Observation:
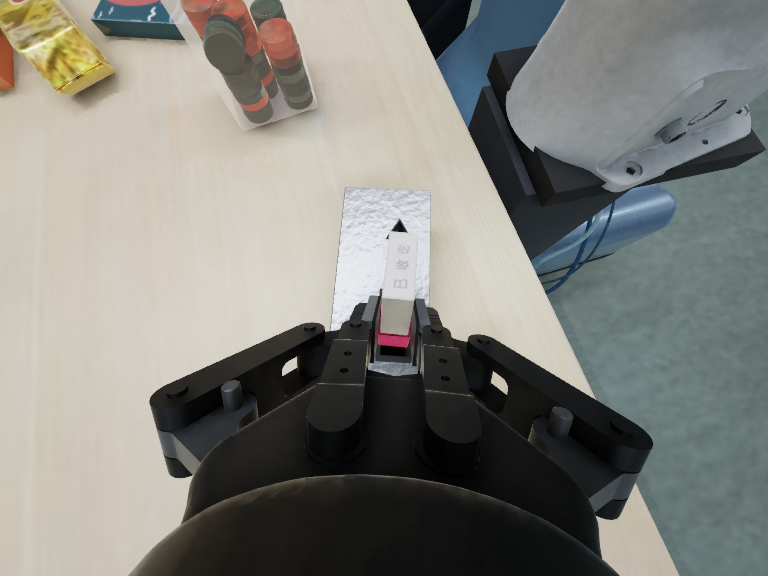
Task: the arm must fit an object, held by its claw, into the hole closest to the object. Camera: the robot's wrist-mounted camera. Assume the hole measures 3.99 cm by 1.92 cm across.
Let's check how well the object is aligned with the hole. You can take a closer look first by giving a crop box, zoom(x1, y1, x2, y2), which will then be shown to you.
zoom(320, 240, 500, 420)
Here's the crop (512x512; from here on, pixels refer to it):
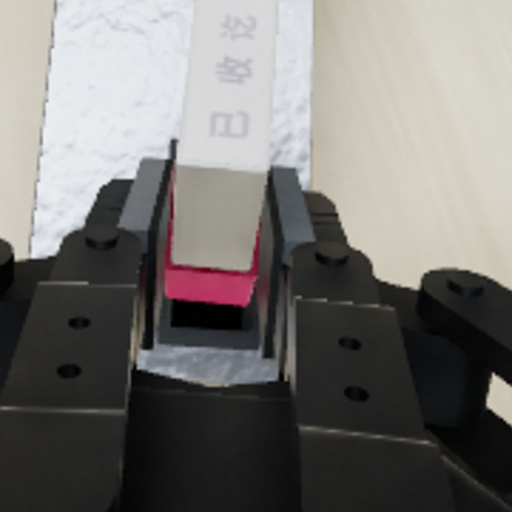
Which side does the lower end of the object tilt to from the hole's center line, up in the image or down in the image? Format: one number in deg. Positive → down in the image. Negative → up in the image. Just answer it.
10.8
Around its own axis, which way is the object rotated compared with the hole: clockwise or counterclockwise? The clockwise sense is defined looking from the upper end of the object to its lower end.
Clockwise
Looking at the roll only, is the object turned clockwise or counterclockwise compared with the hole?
Clockwise
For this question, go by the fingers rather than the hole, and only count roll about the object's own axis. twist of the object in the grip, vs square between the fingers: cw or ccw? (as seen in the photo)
cw
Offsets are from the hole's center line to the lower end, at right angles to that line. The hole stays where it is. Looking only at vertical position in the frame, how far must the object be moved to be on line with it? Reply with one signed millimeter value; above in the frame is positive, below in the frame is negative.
-4 mm
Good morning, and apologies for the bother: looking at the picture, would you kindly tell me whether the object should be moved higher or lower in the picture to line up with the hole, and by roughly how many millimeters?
Lower, by 4 mm
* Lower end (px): (214, 217)
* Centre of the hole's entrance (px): (213, 240)
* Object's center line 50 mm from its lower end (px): (225, 113)
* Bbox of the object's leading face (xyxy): [164, 136, 259, 306]
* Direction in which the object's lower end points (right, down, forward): [0.00, 0.44, 0.90]
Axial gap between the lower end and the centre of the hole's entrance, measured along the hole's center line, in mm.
Can't tell exactly when looking along the axis: roughly 0 to 10 mm. A side view would help.
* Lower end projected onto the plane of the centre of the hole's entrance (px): (213, 222)
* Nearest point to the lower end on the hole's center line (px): (214, 235)
